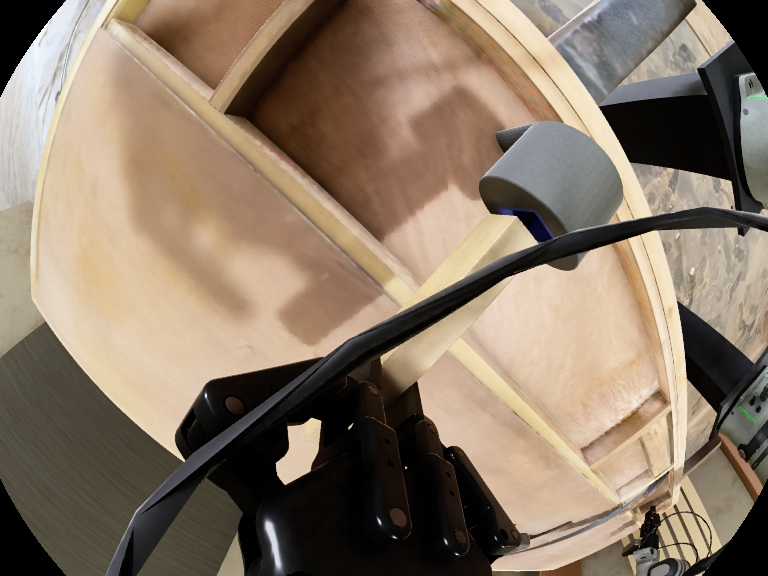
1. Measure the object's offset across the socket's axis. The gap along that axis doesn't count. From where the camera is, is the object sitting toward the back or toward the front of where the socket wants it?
back
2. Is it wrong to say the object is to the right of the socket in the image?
Yes
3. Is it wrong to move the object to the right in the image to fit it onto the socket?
No
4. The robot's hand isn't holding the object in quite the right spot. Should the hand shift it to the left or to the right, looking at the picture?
It should shift it to the right.
